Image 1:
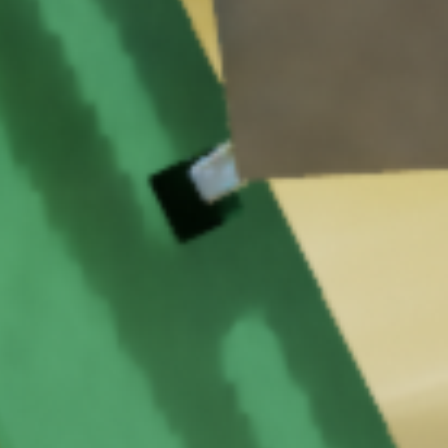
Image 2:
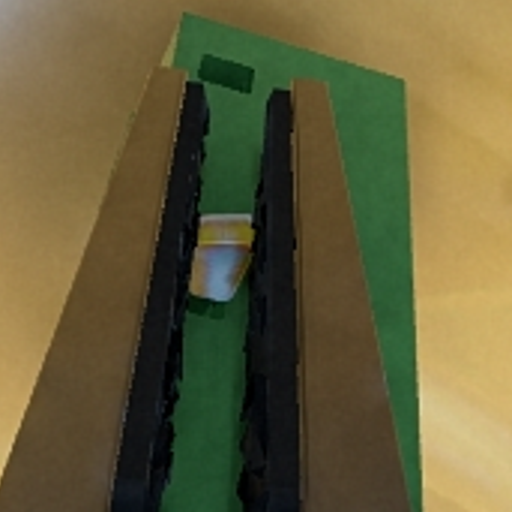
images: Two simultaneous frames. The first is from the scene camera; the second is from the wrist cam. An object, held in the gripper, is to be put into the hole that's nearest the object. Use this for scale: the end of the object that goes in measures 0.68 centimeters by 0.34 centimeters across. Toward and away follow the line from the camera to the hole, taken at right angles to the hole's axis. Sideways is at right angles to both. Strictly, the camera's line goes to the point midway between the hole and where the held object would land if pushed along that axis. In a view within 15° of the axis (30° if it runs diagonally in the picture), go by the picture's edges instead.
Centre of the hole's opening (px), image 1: (196, 195)
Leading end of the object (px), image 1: (204, 181)
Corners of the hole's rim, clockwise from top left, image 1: (146, 177), (213, 144), (246, 212), (179, 246)
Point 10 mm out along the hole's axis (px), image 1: (304, 143)
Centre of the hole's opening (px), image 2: (193, 292)
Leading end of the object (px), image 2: (210, 290)
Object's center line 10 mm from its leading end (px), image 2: (223, 248)
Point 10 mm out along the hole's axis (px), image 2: (218, 247)
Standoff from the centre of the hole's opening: 2 mm
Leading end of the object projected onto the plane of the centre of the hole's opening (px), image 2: (204, 300)
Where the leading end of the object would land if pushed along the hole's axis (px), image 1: (180, 193)
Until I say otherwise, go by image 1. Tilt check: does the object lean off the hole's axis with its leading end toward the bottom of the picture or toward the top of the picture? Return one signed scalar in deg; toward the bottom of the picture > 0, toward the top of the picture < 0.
5
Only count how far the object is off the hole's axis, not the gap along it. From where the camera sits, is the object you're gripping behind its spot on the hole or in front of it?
In front
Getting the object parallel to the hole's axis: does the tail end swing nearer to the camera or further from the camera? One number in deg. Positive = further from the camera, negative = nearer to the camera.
-8
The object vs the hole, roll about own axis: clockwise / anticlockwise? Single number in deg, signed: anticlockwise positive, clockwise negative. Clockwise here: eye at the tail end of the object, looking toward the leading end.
3
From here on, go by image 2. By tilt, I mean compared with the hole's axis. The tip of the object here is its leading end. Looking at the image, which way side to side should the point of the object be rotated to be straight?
Left
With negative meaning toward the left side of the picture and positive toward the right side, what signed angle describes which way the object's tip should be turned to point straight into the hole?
-6°
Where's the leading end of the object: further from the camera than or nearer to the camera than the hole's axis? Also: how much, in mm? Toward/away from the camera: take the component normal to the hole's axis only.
0 mm
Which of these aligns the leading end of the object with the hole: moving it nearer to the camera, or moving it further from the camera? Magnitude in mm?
0 mm
